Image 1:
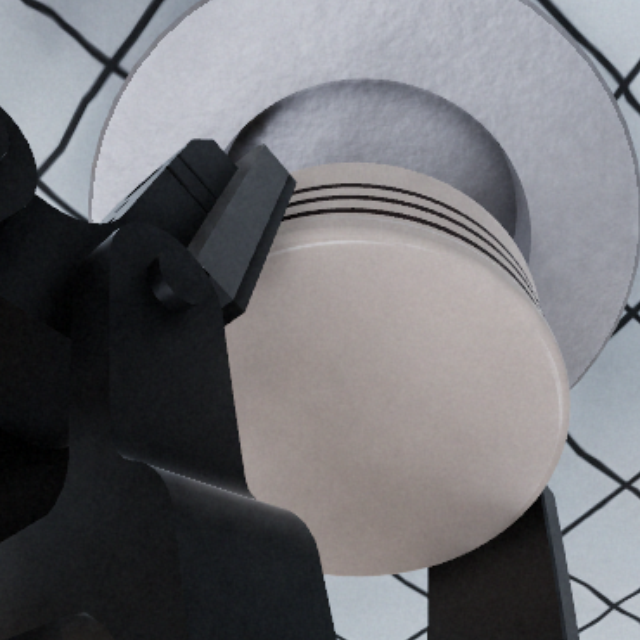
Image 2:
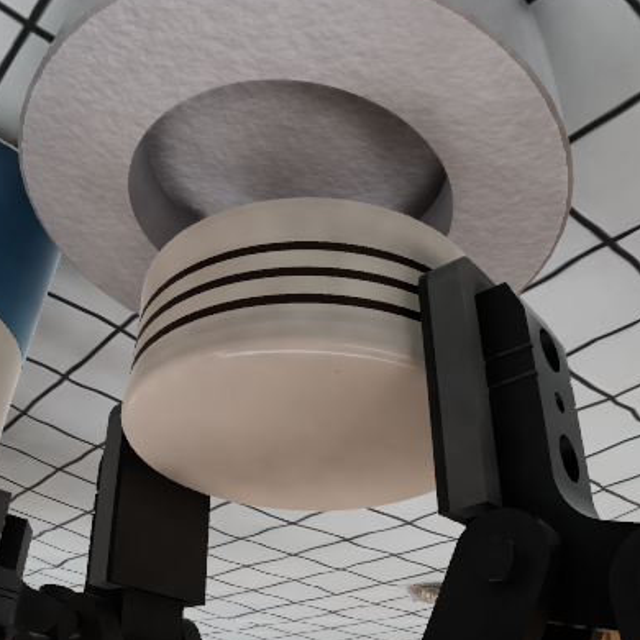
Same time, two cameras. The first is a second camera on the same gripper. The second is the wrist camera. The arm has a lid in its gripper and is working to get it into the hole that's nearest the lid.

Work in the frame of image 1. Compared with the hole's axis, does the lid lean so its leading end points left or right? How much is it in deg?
0°

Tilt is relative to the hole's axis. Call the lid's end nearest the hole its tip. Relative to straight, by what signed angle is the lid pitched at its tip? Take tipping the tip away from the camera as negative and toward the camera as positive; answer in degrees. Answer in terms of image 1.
+4°

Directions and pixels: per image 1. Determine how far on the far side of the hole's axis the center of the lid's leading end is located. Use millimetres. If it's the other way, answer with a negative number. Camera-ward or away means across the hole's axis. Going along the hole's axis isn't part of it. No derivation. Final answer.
7.1

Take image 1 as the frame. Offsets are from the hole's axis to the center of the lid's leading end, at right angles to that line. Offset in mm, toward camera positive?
-7.1 mm

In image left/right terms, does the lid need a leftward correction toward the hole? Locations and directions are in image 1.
No
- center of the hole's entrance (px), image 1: (364, 247)
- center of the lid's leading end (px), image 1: (356, 338)
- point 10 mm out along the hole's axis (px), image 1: (363, 266)
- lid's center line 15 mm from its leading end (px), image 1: (352, 390)
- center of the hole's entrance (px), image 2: (288, 211)
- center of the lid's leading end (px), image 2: (312, 315)
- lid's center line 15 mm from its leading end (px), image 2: (311, 386)
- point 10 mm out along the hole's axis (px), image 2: (283, 248)
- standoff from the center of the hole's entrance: 25.2 mm
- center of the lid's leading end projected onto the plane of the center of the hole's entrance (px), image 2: (322, 215)
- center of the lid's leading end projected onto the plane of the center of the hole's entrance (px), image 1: (359, 279)
